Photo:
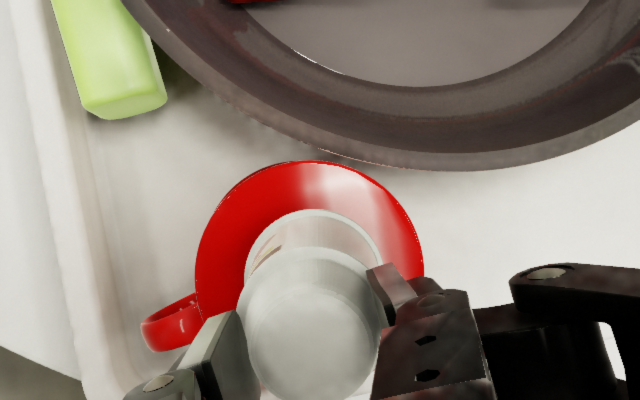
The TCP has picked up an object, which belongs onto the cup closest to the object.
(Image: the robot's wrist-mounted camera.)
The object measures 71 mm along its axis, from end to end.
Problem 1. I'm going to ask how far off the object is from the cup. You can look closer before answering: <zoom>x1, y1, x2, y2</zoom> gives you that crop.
<zoom>130, 20, 510, 400</zoom>
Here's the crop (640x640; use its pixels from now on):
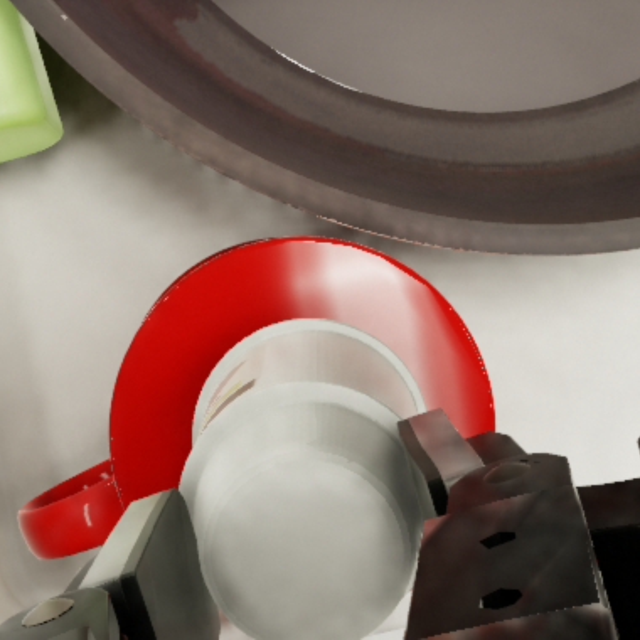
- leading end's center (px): (311, 434)
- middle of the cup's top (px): (306, 430)
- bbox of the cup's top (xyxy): [107, 238, 496, 625]
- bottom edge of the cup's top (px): (306, 628)
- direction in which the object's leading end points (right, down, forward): [0.00, -0.09, 1.00]
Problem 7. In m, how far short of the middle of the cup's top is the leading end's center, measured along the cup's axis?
Unclear from nearly end-on: about 0.0010 to 0.0230 m. A look from the side would help.
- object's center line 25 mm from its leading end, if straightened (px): (323, 451)
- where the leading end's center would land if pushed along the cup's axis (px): (307, 429)
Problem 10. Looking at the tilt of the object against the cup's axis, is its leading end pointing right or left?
right
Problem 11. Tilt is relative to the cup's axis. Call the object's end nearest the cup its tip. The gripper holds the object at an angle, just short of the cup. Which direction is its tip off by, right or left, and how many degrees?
Right, 6 degrees
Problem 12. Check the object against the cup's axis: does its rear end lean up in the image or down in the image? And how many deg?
6° down
